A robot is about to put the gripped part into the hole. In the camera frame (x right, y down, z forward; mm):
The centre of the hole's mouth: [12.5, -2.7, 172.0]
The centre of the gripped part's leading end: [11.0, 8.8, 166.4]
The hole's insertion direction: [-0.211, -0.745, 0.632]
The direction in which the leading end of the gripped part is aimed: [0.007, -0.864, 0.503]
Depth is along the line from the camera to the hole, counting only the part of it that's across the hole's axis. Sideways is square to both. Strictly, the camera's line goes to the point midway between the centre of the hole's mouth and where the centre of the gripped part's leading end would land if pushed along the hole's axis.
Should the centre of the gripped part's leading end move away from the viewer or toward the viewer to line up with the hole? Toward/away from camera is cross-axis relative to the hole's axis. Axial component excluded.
toward

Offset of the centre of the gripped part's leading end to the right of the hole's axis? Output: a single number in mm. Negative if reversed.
-5

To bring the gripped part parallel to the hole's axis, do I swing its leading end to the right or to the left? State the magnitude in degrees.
left, 15°

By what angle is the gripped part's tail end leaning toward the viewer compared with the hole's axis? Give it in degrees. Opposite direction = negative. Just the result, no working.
-7
